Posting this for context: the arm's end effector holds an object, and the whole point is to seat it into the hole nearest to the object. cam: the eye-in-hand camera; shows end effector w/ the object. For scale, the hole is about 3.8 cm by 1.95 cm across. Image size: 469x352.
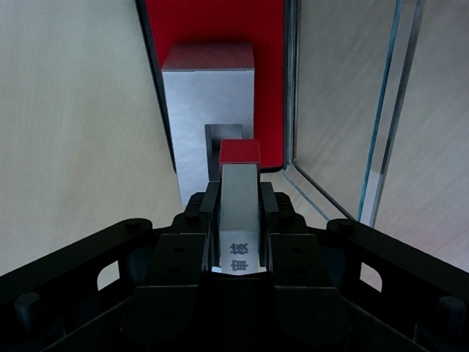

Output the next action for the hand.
Tilt the object's back end 4 degrees away from the viewer, pivoting on its leading end. Shift the object 9 mm to the left. Then push it straight in.
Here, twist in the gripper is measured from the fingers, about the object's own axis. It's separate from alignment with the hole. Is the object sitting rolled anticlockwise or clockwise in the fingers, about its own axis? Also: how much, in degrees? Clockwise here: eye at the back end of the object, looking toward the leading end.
0 degrees
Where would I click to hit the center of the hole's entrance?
[224, 154]
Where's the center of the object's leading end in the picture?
[240, 170]
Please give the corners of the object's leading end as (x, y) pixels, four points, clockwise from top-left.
[221, 138], [258, 138], [257, 198], [223, 198]
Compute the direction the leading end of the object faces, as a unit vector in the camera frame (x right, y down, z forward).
[0.02, -0.55, 0.83]
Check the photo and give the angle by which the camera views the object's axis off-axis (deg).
33
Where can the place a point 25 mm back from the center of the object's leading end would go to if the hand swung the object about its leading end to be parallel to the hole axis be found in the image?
[240, 202]
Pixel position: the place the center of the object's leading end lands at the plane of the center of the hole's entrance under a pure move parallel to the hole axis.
[240, 154]
